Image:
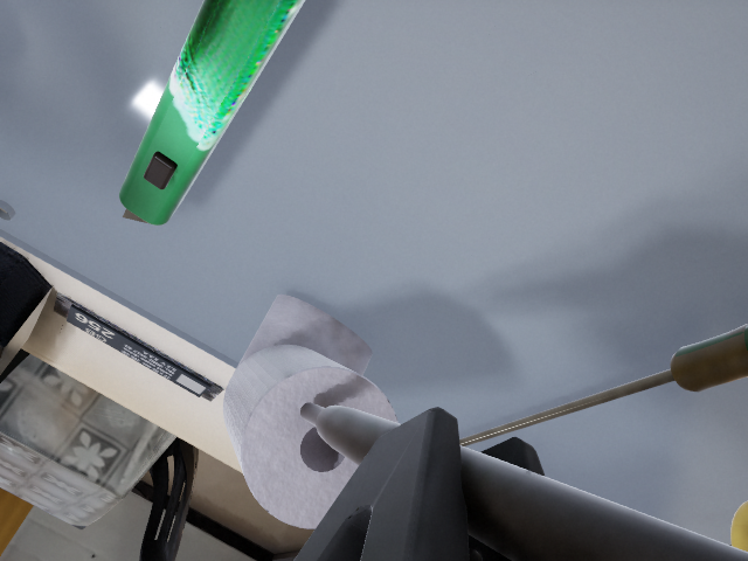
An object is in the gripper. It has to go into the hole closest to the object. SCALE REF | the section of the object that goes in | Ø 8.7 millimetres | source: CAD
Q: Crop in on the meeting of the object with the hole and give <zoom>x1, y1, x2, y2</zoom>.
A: <zoom>160, 290, 370, 500</zoom>
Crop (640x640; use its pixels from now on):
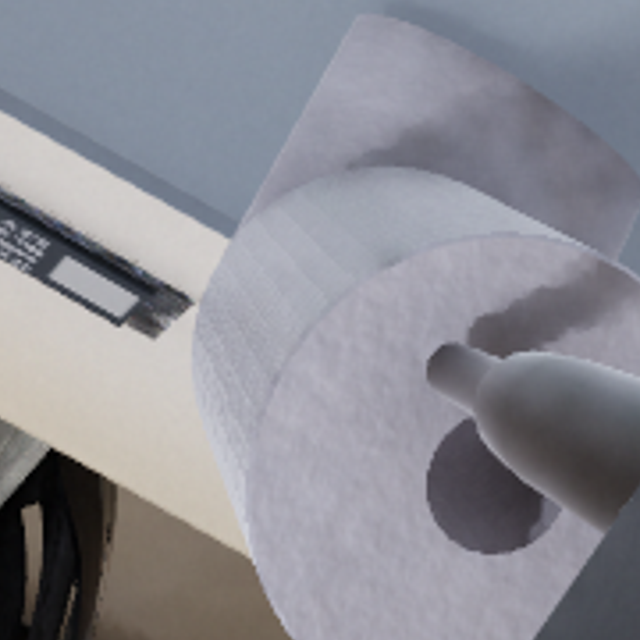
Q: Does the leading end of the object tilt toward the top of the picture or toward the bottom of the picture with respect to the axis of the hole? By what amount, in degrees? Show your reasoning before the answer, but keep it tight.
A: Leading end at (453, 370)
30 mm back along its center line: (588, 436)
If it were straight, that would be at (544, 458)
The difference has a component of 18.7 px toward the top of the picture
At about 16.94 px/mm, that's 18.7 / 16.94 = 1.1 mm
Its rear end leans asin(1.1 / 30) = 2° that way, so its leading end points toward the bottom of the picture
Answer: 2 deg down
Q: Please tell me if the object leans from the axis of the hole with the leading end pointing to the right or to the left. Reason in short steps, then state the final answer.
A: Leading end at (453, 370)
30 mm back along its center line: (588, 436)
If it were straight, that would be at (544, 458)
The difference has a component of 44.9 px to the right
At about 16.54 px/mm, that's 44.9 / 16.54 = 2.7 mm
Its rear end leans asin(2.7 / 30) = 5° that way, so its leading end points to the left
Answer: left
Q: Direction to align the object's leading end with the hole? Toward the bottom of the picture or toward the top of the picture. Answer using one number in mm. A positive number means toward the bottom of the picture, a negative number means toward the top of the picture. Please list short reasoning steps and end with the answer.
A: Leading end at (453, 370), hole at (497, 481)
Gap along the axis ≈ 3.1 mm
Pushed straight in, it lands at (445, 363)
Its miss has a component of 121.5 px toward the top of the picture
Scale that way ≈ 13.66 px/mm
Offset = 121.5 / 13.66 = 8.9 mm
Answer: +8.9
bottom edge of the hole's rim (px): (497, 555)
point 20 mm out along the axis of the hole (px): (559, 549)
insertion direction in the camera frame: [-0.26, 0.00, 0.96]
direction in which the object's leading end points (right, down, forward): [-0.35, 0.04, 0.94]
